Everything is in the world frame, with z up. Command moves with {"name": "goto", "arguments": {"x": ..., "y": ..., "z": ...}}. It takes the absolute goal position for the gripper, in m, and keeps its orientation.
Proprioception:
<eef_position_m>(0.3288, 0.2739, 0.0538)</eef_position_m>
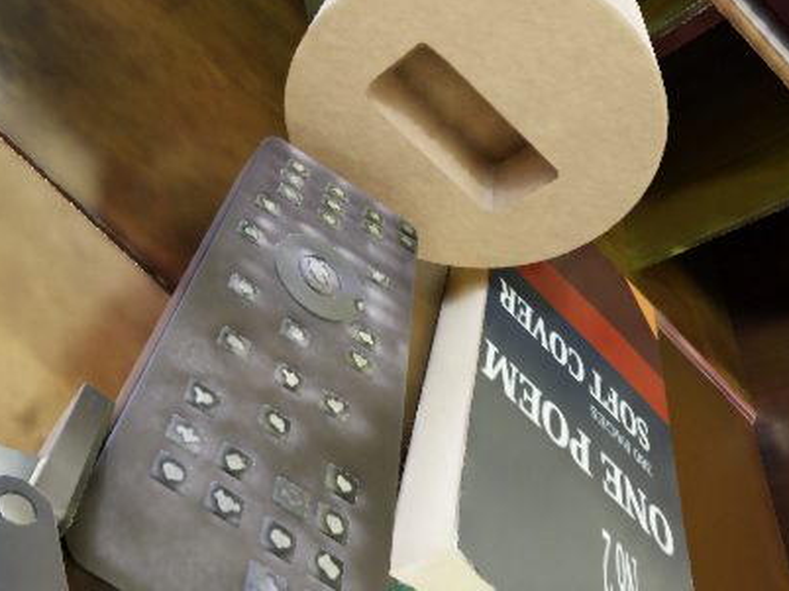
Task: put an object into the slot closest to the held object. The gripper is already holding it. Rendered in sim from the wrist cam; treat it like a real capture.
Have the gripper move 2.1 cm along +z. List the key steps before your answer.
Now at (0.3288, 0.2739, 0.0538)
Move by (0.0000, 0.0000, 0.0210)
x: 0.3288 + 0.0000 = 0.3288
y: 0.2739 + 0.0000 = 0.2739
z: 0.0538 + 0.0210 = 0.0748
Final answer: {"name": "goto", "arguments": {"x": 0.3288, "y": 0.2739, "z": 0.0748}}
